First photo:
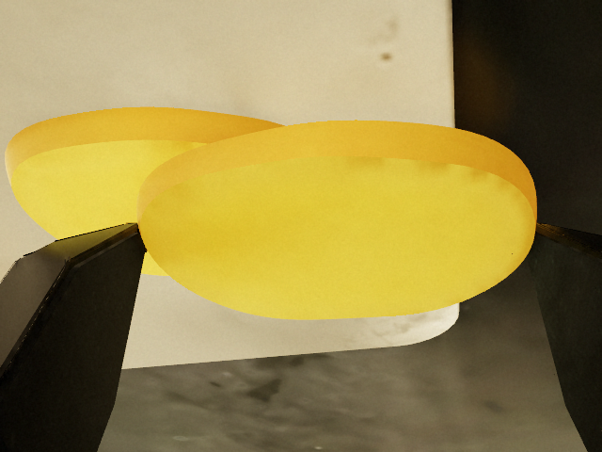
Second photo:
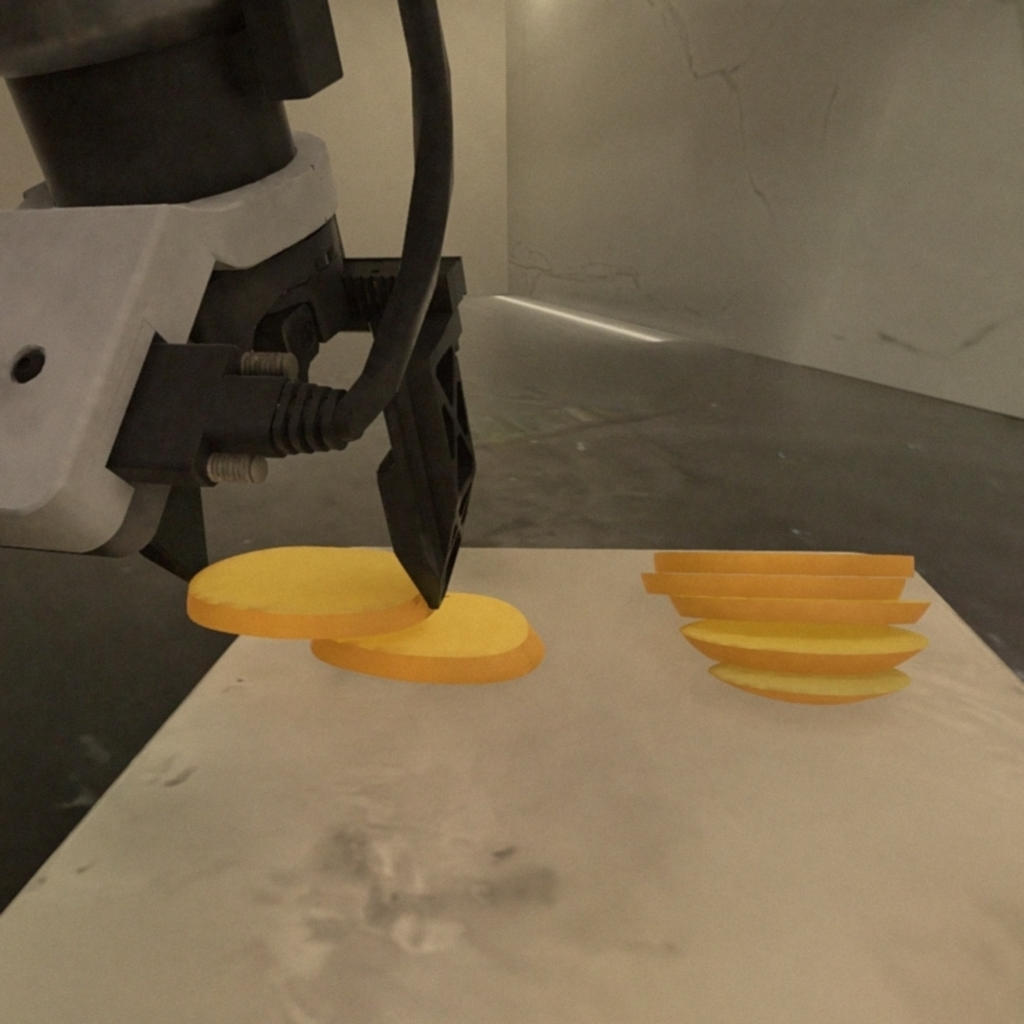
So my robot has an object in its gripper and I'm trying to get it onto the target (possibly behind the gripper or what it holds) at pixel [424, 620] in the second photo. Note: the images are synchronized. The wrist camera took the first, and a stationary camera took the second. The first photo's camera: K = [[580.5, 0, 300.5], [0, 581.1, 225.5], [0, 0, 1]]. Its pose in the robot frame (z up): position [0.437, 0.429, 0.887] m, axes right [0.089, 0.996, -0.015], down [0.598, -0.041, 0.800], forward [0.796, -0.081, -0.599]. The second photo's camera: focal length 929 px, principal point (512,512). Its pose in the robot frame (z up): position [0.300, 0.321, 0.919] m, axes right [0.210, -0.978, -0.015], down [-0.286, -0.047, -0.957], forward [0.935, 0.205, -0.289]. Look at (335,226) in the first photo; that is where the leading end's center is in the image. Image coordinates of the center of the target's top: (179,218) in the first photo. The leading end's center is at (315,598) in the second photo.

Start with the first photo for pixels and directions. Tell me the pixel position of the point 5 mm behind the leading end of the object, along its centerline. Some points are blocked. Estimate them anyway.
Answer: (336,248)
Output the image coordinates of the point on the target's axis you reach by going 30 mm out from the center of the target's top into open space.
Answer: (154,360)
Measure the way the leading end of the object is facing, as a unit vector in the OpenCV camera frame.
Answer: [0.00, -0.78, 0.62]
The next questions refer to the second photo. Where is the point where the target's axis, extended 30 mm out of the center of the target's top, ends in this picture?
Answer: (419,516)
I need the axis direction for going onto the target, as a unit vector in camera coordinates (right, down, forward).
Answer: [0.01, 0.96, 0.29]
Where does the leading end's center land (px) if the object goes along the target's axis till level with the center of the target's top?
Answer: (316,615)
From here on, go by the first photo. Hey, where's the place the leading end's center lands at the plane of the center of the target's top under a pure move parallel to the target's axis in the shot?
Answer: (334,204)
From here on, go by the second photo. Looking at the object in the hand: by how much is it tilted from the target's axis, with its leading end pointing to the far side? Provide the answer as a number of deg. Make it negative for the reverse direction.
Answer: 1
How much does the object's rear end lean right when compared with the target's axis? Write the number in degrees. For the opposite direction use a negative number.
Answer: -1
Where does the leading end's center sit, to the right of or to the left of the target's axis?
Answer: left
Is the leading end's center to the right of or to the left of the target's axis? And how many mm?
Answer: left, 29 mm
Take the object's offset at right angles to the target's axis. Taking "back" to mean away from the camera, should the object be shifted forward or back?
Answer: forward
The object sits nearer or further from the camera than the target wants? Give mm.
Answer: Further, 10 mm.
